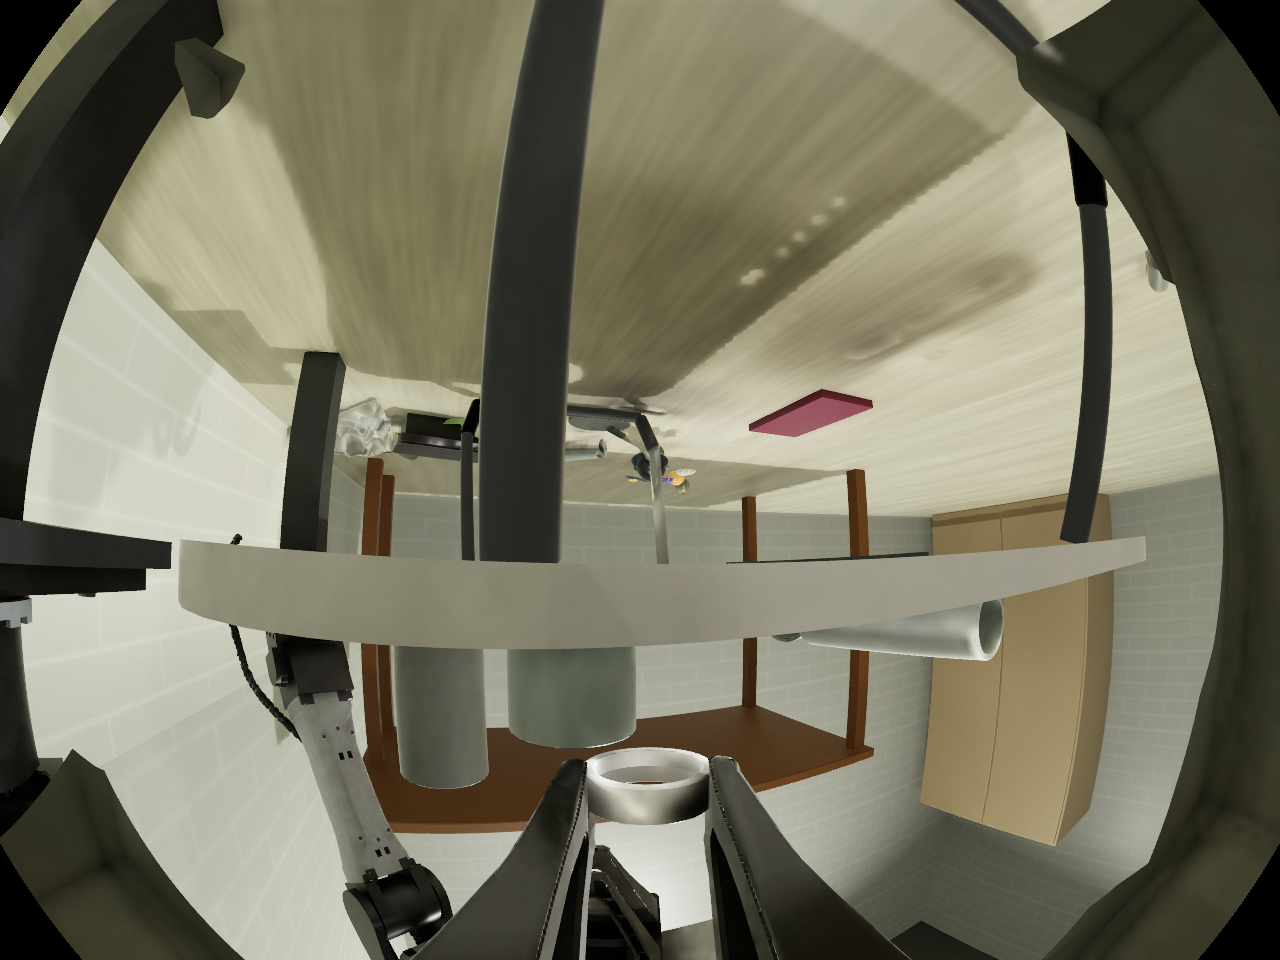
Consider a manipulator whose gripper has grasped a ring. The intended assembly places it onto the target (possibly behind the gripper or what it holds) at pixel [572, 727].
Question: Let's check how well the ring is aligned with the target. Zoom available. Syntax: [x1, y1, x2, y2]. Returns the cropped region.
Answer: [390, 470, 880, 960]
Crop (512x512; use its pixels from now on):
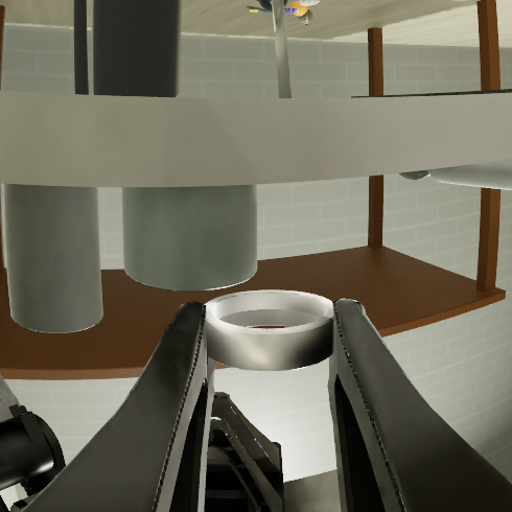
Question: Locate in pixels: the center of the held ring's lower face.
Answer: (269, 308)
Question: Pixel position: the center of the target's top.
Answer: (190, 269)
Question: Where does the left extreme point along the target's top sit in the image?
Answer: (124, 266)
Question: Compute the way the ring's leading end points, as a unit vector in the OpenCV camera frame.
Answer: [-0.01, -0.97, 0.23]
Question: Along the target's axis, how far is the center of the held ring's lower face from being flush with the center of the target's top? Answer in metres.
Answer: 0.0068 m
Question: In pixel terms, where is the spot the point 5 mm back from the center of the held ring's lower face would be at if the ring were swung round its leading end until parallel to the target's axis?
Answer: (269, 331)
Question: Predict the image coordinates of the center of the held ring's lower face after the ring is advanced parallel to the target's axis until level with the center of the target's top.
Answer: (269, 276)
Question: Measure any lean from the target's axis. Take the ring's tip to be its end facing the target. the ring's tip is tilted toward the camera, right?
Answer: no
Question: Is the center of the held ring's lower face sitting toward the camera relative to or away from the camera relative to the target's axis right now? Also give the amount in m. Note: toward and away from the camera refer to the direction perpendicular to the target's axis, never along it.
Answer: 0.0044 m toward
